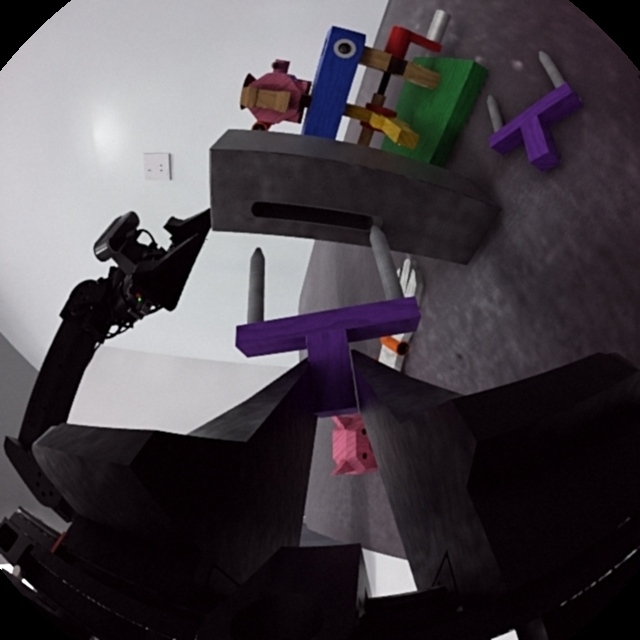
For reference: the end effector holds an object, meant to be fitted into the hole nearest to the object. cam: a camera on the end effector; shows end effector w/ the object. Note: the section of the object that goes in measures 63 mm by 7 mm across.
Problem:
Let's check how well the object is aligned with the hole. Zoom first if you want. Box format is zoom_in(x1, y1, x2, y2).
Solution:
zoom_in(120, 90, 440, 410)
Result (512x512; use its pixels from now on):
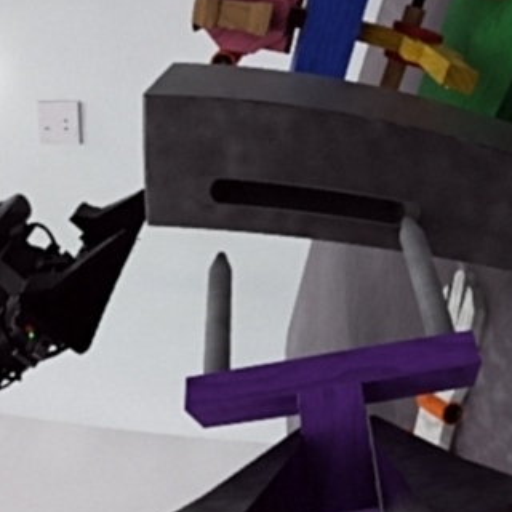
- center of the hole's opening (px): (310, 200)
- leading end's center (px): (312, 235)
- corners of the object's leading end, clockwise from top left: (214, 251), (412, 214), (412, 223), (217, 259)
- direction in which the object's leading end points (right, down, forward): [-0.10, -0.87, 0.48]
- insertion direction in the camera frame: [-0.06, -0.79, 0.62]
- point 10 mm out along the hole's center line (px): (311, 216)
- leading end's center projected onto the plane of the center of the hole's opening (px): (309, 202)

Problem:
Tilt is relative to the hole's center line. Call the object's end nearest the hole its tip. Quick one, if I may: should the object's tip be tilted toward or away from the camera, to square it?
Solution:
Away

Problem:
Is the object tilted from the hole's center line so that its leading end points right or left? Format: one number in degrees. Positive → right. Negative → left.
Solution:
-2

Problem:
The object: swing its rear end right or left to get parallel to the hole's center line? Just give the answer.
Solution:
left

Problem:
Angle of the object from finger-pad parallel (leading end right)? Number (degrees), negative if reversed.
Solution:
0

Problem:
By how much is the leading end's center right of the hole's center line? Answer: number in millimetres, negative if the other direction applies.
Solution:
0

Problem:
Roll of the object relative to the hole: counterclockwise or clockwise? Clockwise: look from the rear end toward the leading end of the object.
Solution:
counterclockwise

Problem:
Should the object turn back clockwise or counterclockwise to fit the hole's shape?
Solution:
clockwise
